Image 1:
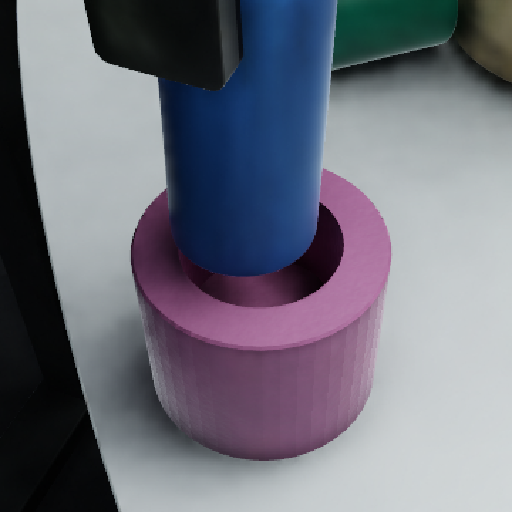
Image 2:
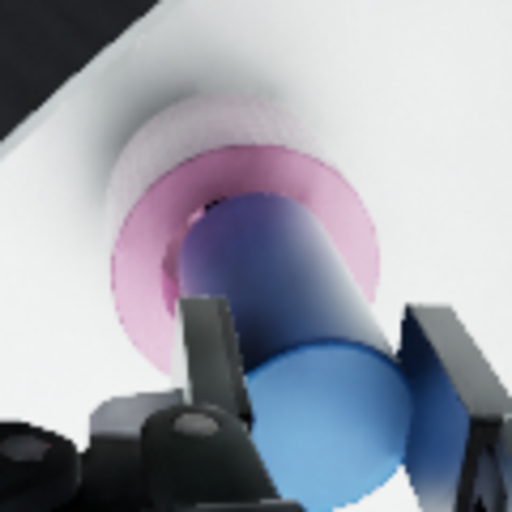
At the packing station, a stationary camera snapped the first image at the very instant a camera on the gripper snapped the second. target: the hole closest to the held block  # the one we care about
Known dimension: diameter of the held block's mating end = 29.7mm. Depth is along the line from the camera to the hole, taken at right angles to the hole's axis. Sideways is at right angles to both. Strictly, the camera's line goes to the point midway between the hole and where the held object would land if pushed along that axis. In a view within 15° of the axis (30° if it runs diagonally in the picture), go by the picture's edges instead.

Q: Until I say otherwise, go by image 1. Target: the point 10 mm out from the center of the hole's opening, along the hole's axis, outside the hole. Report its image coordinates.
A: (260, 207)

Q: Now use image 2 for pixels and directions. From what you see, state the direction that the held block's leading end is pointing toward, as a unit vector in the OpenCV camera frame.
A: [0.01, -0.33, 0.94]

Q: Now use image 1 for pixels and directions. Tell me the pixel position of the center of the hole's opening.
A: (261, 242)

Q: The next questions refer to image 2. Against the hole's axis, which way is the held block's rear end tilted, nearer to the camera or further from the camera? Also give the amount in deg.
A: further, 1 deg

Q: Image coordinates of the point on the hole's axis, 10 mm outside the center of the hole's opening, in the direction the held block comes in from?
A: (254, 297)

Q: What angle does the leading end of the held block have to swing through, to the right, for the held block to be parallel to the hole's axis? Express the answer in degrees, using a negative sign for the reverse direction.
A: 0

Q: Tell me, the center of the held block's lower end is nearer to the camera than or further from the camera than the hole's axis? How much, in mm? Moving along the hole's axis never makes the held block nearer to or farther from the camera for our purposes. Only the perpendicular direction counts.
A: nearer, 3.5 mm

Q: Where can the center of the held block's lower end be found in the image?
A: (254, 263)

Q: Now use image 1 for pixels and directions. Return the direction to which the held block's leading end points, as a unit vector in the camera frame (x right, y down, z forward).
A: [-0.03, 0.65, 0.76]

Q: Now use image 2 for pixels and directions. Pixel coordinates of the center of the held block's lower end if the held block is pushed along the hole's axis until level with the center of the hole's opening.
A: (252, 257)

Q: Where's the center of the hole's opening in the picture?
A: (247, 276)

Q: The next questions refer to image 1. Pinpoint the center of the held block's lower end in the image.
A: (243, 224)

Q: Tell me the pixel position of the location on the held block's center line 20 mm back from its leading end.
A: (243, 148)

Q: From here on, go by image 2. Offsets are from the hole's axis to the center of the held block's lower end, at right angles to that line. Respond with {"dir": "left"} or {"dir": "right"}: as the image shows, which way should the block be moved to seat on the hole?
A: {"dir": "left"}

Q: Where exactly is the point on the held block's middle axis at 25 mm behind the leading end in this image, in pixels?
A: (276, 321)

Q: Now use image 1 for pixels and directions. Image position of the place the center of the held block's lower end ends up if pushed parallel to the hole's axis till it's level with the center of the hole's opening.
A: (244, 235)

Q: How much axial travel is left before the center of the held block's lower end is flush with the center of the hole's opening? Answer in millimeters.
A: 3.1 mm
